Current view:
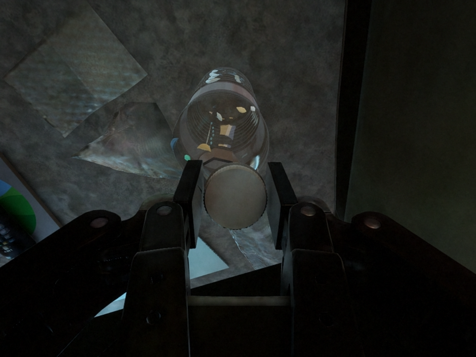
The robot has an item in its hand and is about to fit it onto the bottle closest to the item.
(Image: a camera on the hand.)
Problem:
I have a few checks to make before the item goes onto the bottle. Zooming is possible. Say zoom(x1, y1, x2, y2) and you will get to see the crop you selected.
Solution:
zoom(190, 130, 310, 250)
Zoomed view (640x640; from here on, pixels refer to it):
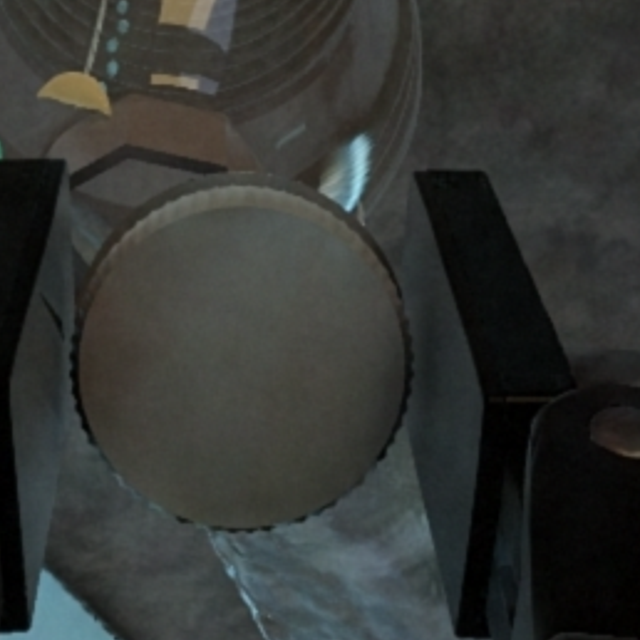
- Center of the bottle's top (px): (149, 259)
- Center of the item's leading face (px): (240, 336)
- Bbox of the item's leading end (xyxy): [75, 172, 404, 497]
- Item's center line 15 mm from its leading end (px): (242, 368)
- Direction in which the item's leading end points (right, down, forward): [-0.02, -0.11, 0.99]
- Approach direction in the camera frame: [-0.02, -0.50, 0.87]
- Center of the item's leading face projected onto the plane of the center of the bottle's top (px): (239, 292)

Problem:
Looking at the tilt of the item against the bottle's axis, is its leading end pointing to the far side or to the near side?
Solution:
Far side

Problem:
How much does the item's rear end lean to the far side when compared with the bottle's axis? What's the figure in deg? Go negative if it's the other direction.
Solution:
-23

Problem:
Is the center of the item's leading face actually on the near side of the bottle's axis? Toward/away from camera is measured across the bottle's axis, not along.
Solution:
No

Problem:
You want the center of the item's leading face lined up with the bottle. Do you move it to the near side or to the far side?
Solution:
Near side

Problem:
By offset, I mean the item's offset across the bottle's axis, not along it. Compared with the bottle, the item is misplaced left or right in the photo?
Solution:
Right

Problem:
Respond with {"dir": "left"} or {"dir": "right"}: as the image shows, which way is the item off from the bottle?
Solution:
{"dir": "right"}
